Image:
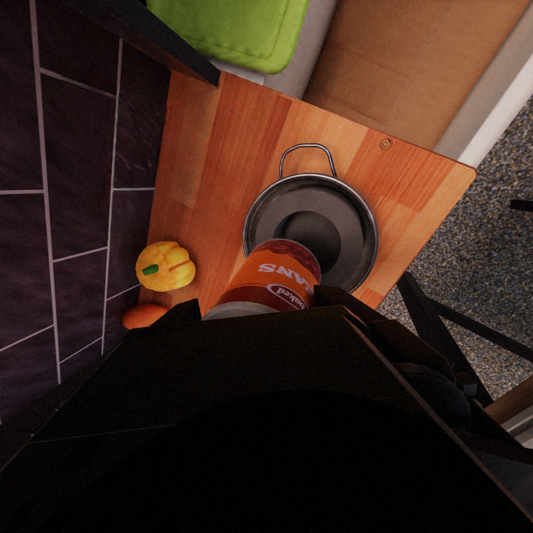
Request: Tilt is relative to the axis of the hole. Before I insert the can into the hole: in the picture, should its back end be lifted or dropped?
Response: Lifted
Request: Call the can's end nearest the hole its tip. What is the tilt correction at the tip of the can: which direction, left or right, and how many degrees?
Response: Right, 6°
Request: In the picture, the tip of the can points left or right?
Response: left
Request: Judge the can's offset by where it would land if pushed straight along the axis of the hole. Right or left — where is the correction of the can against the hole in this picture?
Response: Right
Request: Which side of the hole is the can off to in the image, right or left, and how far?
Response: Left, 8 mm
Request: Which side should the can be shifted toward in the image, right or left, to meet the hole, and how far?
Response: Right, 8 mm
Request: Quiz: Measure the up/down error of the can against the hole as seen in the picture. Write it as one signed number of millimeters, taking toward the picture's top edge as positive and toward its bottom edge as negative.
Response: -11 mm
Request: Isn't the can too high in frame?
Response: No
